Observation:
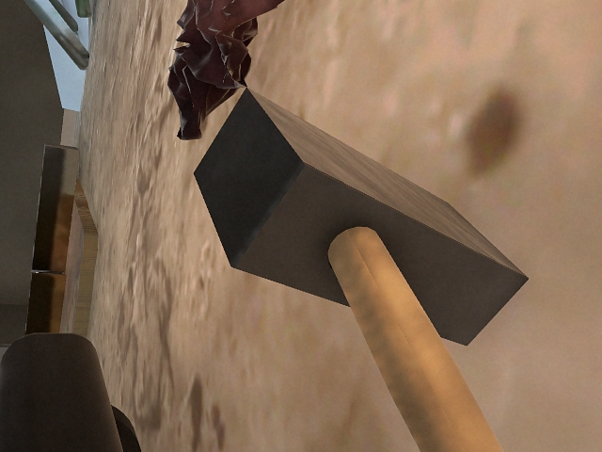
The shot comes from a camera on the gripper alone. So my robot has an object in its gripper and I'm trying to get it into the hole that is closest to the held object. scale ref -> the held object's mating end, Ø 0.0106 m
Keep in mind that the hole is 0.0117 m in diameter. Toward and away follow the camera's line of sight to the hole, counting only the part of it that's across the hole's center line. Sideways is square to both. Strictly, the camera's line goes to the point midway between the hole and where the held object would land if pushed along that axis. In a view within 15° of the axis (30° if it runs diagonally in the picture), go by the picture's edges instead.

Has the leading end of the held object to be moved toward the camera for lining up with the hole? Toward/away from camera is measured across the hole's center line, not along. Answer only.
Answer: No
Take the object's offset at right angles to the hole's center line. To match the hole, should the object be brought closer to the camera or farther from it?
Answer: Farther
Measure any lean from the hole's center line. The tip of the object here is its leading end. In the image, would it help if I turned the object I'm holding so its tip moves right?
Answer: No
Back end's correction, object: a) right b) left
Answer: a
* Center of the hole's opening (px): (354,252)
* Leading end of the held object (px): (354,249)
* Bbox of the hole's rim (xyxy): [327, 228, 381, 275]
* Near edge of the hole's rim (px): (342,234)
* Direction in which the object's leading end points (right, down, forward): [-0.25, -0.58, 0.78]
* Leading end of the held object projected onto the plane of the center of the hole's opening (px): (349,242)
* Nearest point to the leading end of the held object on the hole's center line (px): (359,259)
